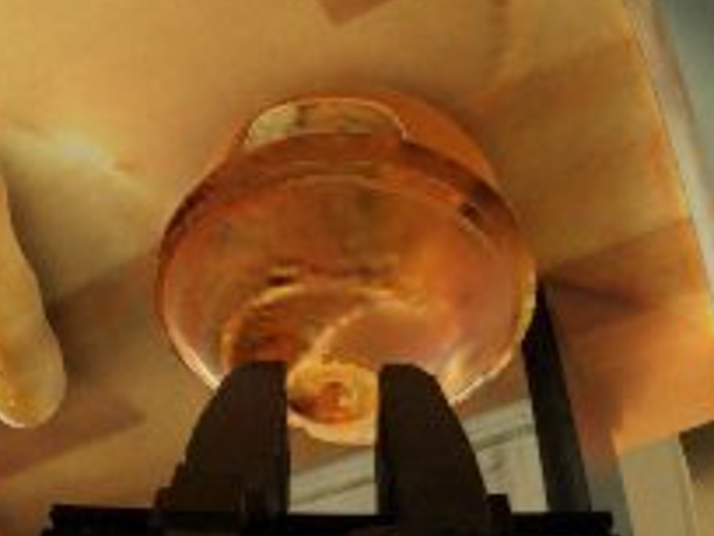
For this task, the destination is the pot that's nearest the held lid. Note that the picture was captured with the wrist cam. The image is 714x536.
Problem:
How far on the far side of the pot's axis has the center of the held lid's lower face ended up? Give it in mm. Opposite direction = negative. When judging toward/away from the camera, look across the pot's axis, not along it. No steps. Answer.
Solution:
-0.7
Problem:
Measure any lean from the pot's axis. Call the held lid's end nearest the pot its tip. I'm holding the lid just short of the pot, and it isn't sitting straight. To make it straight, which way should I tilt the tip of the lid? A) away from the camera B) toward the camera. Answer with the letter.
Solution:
A
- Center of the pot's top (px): (344, 303)
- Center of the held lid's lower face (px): (337, 315)
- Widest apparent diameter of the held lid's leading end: 367 px
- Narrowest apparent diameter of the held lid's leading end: 266 px
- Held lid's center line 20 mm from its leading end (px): (336, 382)
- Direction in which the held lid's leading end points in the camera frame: [0.01, -0.75, 0.66]
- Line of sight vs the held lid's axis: 45 deg
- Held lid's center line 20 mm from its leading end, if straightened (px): (333, 377)
